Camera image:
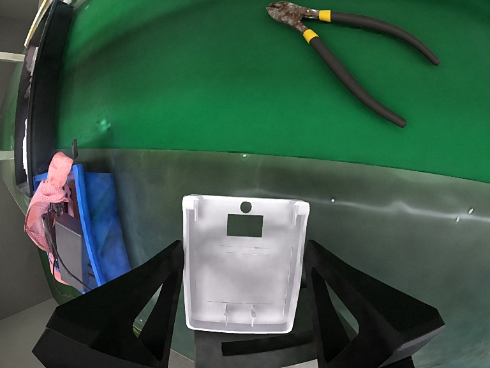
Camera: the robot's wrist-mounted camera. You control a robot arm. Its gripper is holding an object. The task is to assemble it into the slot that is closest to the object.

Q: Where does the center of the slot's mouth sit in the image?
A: [276, 343]
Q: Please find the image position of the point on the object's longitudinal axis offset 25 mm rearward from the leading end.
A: [240, 299]
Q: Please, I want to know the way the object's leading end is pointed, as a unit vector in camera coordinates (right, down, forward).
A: [-0.05, 1.00, 0.06]
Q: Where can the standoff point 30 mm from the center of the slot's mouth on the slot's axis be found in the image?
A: [283, 311]
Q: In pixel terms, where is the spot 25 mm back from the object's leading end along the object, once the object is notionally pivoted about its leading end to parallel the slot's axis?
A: [241, 301]
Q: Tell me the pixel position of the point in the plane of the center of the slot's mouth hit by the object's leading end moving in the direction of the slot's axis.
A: [238, 333]
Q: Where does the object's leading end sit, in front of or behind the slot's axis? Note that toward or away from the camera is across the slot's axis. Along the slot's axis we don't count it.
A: Behind
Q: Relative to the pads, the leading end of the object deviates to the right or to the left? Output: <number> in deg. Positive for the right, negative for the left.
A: -2
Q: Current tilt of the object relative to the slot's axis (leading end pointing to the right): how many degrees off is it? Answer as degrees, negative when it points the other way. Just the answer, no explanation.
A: 1
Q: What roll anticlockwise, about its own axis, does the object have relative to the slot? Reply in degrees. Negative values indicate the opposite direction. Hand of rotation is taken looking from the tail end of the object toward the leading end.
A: -10
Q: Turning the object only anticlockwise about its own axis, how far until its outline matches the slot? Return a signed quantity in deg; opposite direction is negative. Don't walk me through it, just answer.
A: 10
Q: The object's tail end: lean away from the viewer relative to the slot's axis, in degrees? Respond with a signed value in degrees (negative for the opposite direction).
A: 6
